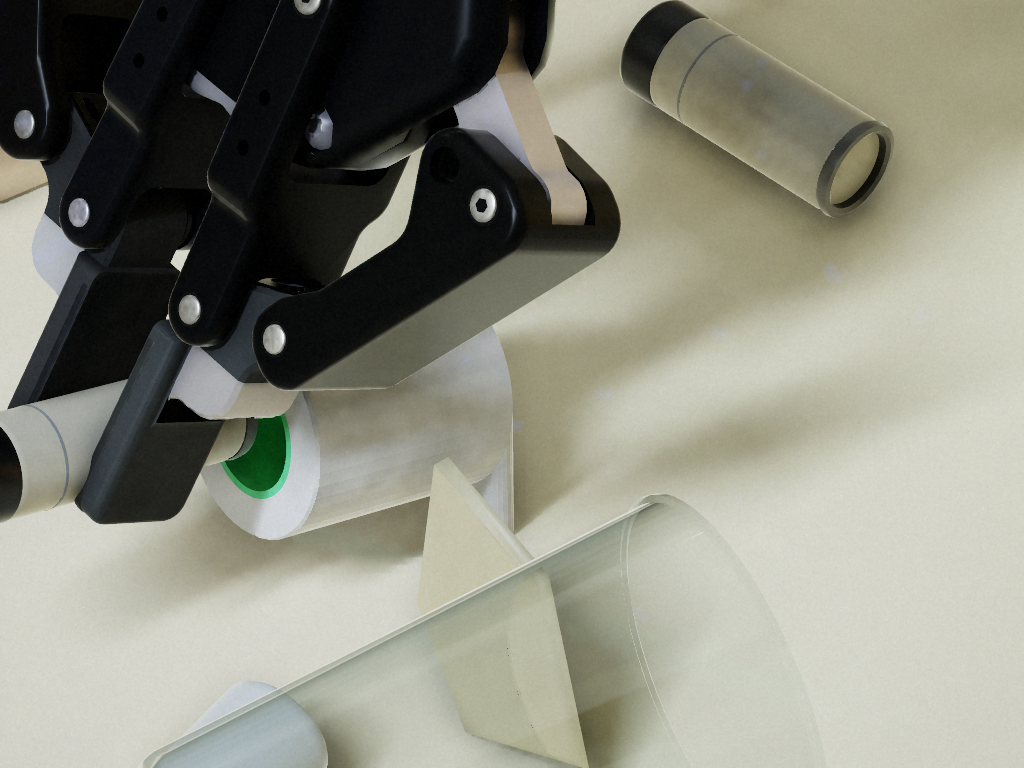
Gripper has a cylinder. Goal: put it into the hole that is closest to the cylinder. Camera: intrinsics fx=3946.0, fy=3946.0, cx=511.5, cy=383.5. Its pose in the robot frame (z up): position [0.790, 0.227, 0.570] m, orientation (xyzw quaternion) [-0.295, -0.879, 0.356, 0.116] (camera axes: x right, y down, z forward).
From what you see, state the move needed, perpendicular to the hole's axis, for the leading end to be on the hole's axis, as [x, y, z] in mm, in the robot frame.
[1.4, 2.7, -4.4]

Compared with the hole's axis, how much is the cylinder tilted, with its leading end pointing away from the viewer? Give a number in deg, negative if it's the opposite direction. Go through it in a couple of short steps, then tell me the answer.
If it were straight, the cylinder would be seen about 56° from end-on
It's seen about 53° from end-on
Its back end leans 56 - 53 = 3° toward the viewer, so its leading end points away from the viewer
Answer: 3

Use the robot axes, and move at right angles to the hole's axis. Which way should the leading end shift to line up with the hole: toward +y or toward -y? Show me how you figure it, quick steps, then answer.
Move toward the bottom of the picture ≈ 5.2 mm, along [0.21, 0.70, -0.68]
Move away from the viewer ≈ 1.3 mm, along [0.21, -0.71, -0.67]
y: 5.2 × 0.7 + 1.3 × -0.71 = 2.7 mm
Answer: +y

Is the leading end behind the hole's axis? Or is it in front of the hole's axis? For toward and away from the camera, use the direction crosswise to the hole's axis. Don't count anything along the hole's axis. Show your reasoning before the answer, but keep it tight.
Leading end at (226, 407), hole at (249, 431)
Gap along the axis ≈ 4.3 mm
Pushed straight in, it lands at (245, 402)
Its miss has a component of 4.2 px toward the viewer
Scale that way ≈ 3.17 px/mm
Offset = 4.2 / 3.17 = 1.3 mm
Answer: In front

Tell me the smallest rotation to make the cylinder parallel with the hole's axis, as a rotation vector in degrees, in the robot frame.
[1, 3, -3]

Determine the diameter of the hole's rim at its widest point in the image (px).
122 px

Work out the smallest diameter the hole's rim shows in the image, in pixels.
68 px

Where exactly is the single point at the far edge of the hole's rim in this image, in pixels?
(216, 440)

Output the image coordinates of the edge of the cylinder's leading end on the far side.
(195, 415)

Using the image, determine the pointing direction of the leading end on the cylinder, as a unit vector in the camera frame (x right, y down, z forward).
[0.72, -0.20, 0.66]

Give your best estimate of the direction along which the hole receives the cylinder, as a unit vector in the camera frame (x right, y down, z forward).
[0.76, -0.21, 0.61]

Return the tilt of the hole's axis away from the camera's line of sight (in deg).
56 degrees
